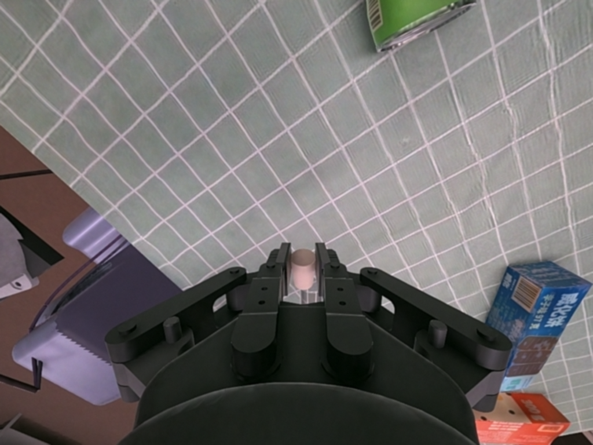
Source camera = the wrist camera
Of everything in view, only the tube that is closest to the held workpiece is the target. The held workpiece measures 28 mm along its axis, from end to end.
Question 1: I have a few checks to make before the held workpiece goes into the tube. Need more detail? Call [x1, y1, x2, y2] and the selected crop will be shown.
[250, 200, 350, 300]
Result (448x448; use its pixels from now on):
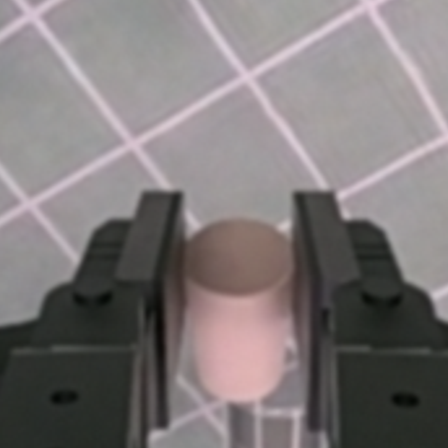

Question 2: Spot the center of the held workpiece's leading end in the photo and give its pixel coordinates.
x=240, y=368

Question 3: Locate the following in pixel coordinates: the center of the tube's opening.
x=276, y=373

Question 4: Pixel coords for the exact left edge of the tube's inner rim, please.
x=228, y=372

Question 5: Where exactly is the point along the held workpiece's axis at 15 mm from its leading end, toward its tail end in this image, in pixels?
x=239, y=310

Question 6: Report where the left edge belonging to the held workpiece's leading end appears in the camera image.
x=196, y=368

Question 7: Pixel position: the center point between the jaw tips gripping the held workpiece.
x=238, y=262

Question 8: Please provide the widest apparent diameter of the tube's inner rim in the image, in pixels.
96

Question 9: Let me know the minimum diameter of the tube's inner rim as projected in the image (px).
66

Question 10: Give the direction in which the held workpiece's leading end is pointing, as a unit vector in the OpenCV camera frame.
[0.03, 0.83, 0.56]

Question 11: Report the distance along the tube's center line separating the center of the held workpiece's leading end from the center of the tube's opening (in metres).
0.0017

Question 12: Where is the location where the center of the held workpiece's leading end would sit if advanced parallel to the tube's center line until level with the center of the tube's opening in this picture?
x=240, y=376

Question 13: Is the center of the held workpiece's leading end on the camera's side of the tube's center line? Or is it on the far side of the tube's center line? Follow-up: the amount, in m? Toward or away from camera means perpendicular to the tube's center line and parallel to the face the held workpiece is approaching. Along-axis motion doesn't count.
0.0008 m to the camera's side

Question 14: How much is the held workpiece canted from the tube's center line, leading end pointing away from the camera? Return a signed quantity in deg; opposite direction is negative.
8.2

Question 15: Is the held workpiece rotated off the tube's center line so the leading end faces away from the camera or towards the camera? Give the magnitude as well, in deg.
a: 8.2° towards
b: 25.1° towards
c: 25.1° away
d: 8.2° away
d
